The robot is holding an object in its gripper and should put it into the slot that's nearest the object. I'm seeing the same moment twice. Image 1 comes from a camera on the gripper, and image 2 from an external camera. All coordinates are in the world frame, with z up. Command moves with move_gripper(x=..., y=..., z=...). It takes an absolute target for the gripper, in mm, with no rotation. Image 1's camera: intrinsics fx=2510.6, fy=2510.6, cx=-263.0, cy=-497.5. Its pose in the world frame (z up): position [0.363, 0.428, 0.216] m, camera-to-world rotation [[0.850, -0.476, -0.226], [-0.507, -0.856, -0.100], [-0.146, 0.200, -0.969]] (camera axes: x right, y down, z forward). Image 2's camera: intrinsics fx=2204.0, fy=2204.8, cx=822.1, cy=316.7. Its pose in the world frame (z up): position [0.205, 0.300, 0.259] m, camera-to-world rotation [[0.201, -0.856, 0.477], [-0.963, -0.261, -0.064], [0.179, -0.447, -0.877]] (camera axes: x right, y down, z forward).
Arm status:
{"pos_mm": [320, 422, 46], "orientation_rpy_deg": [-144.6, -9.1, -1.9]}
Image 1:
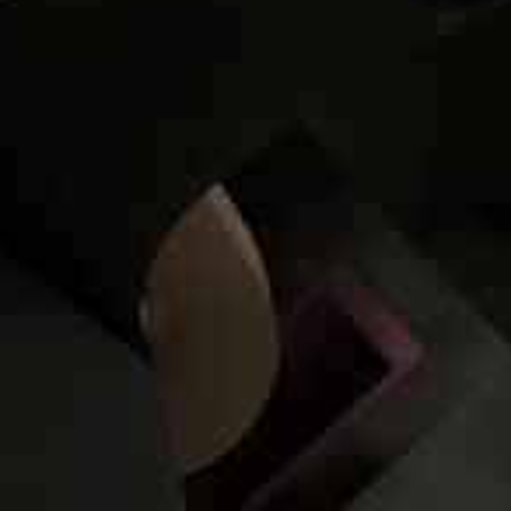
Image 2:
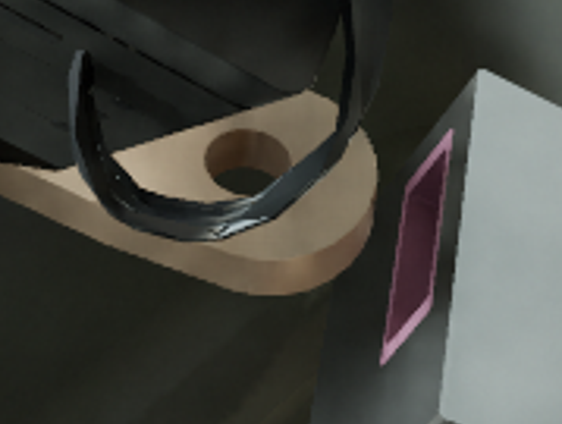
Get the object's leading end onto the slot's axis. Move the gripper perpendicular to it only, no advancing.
move_gripper(x=322, y=424, z=42)

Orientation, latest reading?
[-144.6, -9.1, -1.9]

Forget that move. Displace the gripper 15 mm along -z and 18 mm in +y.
move_gripper(x=320, y=440, z=31)
